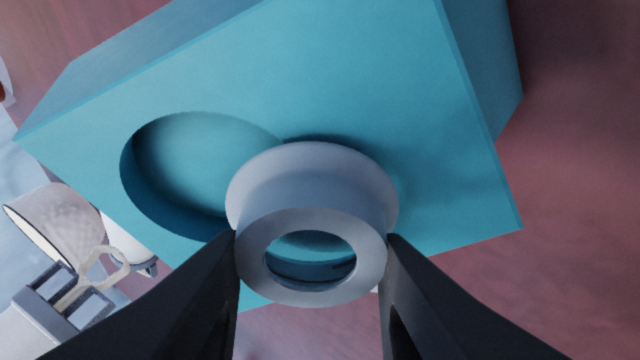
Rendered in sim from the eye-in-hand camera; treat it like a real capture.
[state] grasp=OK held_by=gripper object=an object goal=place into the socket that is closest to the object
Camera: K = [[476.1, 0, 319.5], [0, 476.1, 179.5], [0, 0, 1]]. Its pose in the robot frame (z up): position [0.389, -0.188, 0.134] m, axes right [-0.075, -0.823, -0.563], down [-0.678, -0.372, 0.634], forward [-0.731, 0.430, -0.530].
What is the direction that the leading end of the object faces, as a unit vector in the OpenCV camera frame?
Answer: [0.01, -0.65, 0.76]

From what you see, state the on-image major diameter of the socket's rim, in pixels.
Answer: 189 px

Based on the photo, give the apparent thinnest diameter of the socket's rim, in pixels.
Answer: 129 px

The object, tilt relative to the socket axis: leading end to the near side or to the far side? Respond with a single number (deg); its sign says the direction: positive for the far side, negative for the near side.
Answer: +3

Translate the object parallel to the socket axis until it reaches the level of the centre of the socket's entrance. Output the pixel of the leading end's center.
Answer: (312, 199)

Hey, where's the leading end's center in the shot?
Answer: (312, 209)

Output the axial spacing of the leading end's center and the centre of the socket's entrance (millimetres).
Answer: 3.2 mm

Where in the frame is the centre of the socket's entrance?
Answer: (214, 186)

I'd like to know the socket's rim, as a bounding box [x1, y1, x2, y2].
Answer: [119, 111, 305, 244]

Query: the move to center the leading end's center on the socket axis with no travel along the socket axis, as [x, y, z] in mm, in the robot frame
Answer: [5.5, 17.9, 11.7]

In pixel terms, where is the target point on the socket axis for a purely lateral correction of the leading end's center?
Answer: (211, 196)

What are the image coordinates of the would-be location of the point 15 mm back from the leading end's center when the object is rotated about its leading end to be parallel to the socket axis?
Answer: (310, 265)

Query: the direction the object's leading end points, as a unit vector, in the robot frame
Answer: [-0.12, 0.56, -0.82]

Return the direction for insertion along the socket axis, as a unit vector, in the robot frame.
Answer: [-0.06, 0.56, -0.83]

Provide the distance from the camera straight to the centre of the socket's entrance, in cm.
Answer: 10.8 cm
